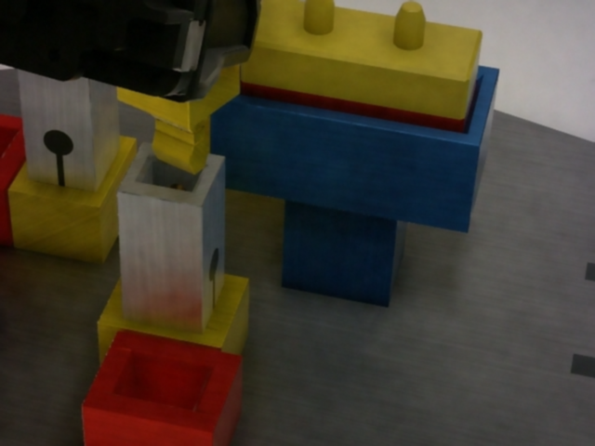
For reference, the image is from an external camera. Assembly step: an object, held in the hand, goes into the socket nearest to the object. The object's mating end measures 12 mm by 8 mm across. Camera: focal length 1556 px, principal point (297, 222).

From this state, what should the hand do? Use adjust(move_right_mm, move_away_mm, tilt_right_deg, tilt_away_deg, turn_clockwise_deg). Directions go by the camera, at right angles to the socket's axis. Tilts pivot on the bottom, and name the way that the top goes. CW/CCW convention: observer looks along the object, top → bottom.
adjust(-2.3, 0.1, 1, -3, -21)
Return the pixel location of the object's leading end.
(181, 163)
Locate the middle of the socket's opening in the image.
(171, 173)
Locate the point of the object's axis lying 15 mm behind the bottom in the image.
(179, 112)
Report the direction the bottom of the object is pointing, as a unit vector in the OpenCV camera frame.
[-0.02, 0.80, 0.60]
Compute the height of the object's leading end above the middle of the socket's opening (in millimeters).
3.1 mm
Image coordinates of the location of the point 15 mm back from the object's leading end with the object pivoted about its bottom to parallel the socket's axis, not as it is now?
(180, 114)
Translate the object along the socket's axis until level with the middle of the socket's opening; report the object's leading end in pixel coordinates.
(181, 173)
